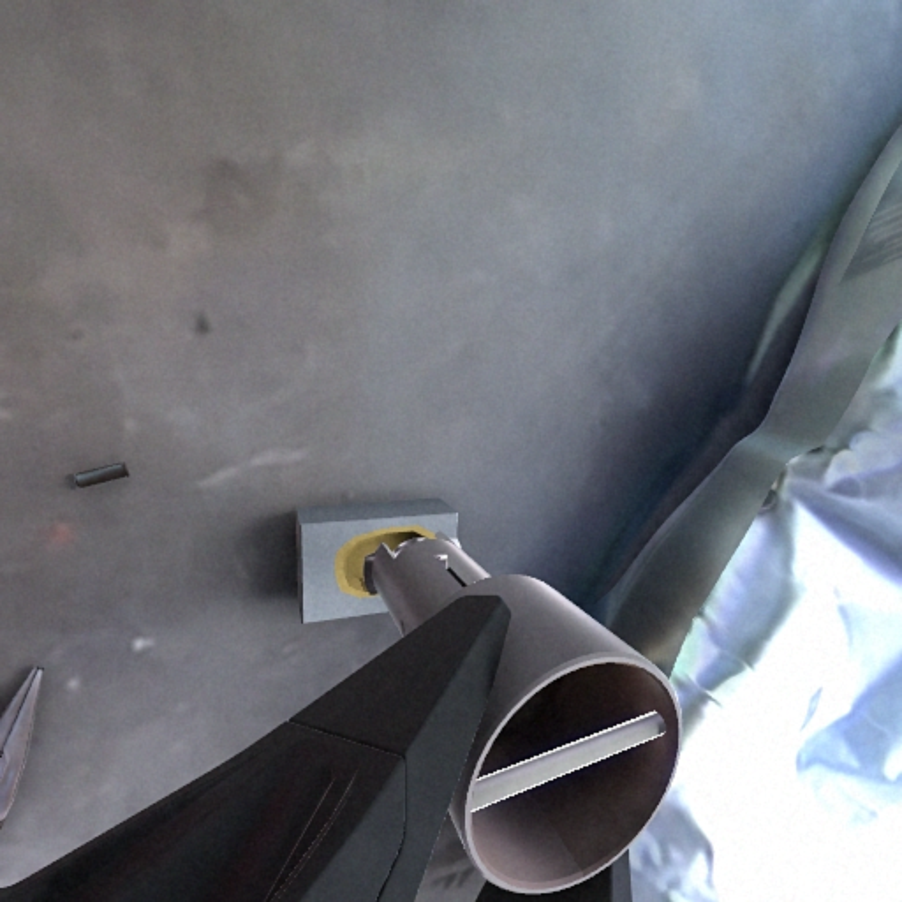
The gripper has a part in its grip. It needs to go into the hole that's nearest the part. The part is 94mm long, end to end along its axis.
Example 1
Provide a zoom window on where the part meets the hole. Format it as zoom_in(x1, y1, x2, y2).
zoom_in(230, 400, 690, 860)
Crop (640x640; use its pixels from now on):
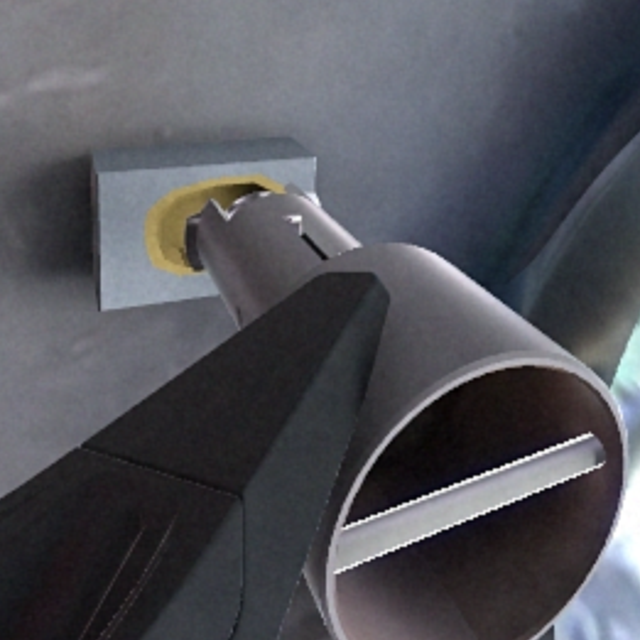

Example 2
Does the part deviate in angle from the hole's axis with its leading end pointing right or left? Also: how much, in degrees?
Left, 1 deg

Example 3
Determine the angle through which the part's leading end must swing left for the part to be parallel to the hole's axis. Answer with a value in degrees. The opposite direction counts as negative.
-1

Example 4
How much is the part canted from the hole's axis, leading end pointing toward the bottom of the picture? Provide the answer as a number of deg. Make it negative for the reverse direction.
1
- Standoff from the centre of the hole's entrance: 29 mm

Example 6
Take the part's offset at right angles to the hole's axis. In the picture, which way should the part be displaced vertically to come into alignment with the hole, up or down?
Down

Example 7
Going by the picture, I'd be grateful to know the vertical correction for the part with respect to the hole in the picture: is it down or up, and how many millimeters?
Down, 11 mm

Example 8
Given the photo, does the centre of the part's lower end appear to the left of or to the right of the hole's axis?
Right

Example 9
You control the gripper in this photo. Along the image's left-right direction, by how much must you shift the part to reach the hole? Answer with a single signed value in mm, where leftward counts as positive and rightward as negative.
+2 mm
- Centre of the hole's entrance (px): [220, 224]
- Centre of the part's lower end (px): [252, 227]
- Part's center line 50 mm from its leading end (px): [337, 333]
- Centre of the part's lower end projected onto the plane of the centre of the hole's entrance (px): [224, 187]
